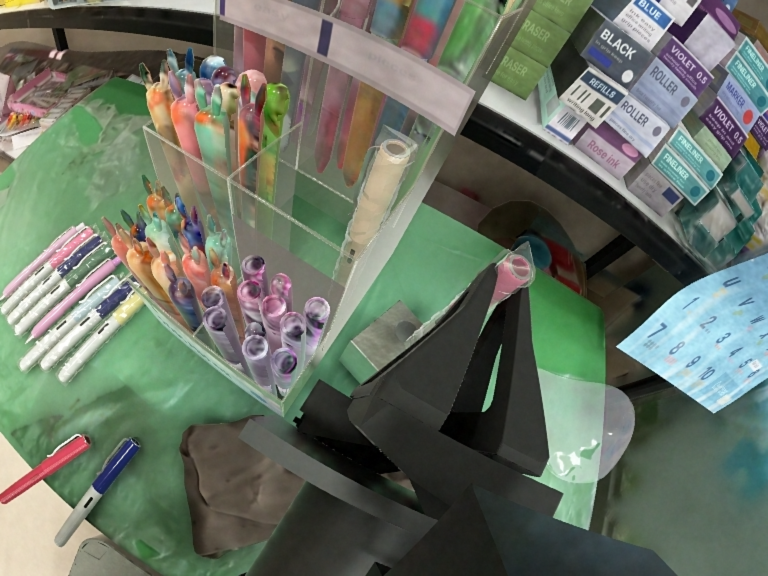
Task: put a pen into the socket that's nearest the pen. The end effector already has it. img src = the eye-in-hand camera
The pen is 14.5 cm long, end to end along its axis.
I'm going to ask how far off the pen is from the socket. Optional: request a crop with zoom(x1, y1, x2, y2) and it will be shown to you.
zoom(370, 280, 470, 380)
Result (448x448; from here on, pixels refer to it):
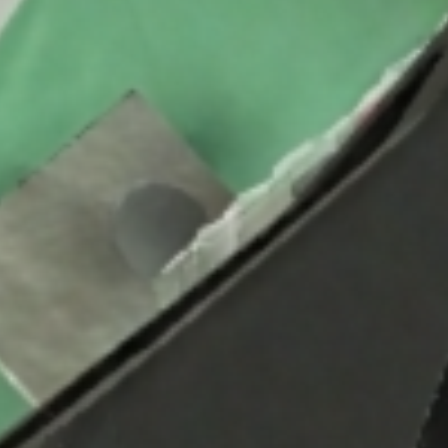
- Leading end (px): (199, 295)
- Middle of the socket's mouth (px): (163, 232)
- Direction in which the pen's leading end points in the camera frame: [-0.22, 0.37, 0.90]
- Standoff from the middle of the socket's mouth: 0.8 mm
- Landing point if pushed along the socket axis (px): (198, 297)
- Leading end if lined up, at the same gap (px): (165, 230)
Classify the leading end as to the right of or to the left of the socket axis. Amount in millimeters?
Right, 5.8 mm
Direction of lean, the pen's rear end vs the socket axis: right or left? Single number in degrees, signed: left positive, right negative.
3
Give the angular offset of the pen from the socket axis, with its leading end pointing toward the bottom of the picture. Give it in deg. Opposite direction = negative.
-4
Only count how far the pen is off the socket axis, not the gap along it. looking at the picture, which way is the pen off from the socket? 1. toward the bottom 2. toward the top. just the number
1
